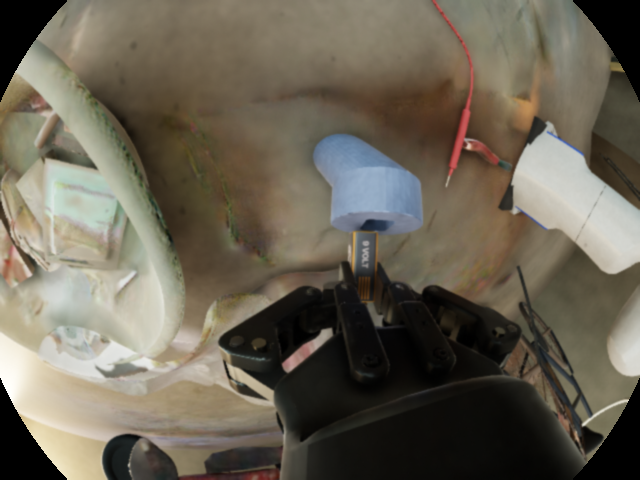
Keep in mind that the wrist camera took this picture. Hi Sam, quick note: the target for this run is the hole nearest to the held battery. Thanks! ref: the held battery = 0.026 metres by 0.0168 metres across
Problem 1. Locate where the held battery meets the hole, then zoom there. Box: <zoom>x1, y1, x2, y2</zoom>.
<zoom>310, 200, 420, 310</zoom>
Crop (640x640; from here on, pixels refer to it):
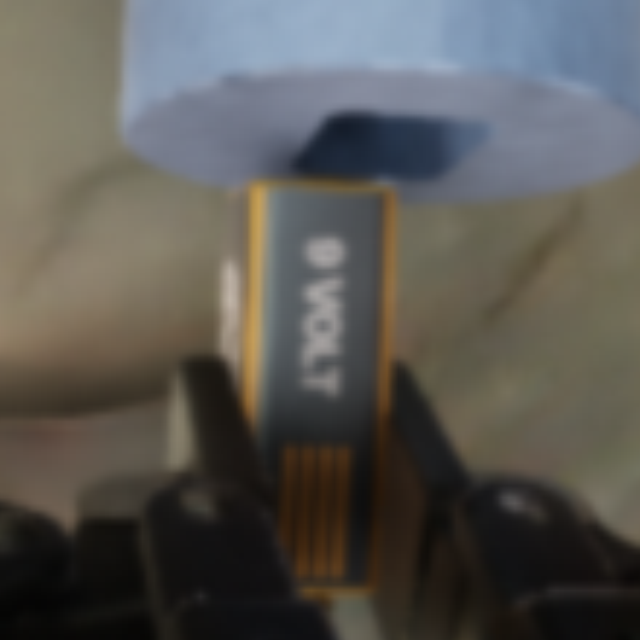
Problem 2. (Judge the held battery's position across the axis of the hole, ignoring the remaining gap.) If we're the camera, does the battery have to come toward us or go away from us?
toward us
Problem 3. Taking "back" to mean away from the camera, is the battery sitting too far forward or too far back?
too far back
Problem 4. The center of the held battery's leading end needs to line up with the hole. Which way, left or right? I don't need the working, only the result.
right
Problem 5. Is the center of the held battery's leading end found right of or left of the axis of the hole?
left
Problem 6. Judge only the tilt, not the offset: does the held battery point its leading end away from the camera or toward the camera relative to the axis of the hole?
toward
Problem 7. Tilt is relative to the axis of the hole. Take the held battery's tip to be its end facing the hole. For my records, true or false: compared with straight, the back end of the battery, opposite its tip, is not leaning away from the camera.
False
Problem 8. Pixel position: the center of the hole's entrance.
(388, 149)
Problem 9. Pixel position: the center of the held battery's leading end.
(306, 190)
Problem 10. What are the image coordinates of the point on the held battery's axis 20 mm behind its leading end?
(300, 361)
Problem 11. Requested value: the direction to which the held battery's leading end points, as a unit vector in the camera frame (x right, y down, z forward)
[0.04, -1.00, 0.04]
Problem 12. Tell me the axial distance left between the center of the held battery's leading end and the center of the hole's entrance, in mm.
2.9
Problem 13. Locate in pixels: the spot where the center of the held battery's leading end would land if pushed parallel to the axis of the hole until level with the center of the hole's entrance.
(307, 166)
